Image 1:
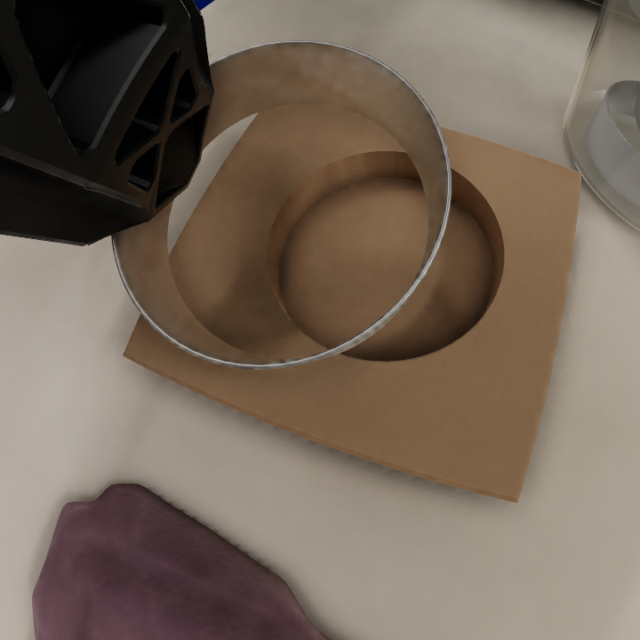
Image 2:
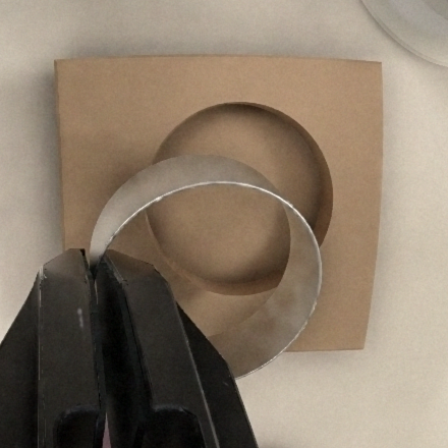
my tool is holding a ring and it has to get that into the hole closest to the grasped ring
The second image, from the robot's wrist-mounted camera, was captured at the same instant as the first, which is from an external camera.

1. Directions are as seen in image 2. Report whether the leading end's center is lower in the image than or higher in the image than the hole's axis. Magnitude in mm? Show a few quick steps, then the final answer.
Leading end at x=194, y=256, hole at x=241, y=201
Gap along the axis ≈ 17.3 mm
Pushed straight in, it lands at x=189, y=239
Its miss has a component of 40.4 px down in the image
Scale that way ≈ 3.87 px/mm
Offset = 40.4 / 3.87 = 10.4 mm
So: lower, 10.4 mm
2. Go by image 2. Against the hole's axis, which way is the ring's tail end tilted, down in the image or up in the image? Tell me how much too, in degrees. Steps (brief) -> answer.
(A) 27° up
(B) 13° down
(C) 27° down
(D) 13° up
Leading end at x=194, y=256
10 mm back along its center line: x=203, y=278
If it were straight, that would be at x=198, y=268
The difference has a component of 10.2 px down in the image
At about 4.67 px/mm, that's 10.2 / 4.67 = 2.2 mm
Its tail end leans asin(2.2 / 10) = 13° that way, so its leading end points up in the image
So: B
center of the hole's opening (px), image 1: x=385, y=241
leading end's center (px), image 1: x=290, y=219
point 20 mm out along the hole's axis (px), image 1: x=384, y=183
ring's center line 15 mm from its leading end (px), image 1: x=268, y=185
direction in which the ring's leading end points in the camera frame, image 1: [-0.09, 0.06, 0.99]
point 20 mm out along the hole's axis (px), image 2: x=256, y=215
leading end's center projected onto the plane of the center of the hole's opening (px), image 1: x=308, y=264
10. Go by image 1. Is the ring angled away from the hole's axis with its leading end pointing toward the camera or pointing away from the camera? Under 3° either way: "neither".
away
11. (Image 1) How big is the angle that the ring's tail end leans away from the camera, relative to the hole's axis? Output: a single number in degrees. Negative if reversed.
-15
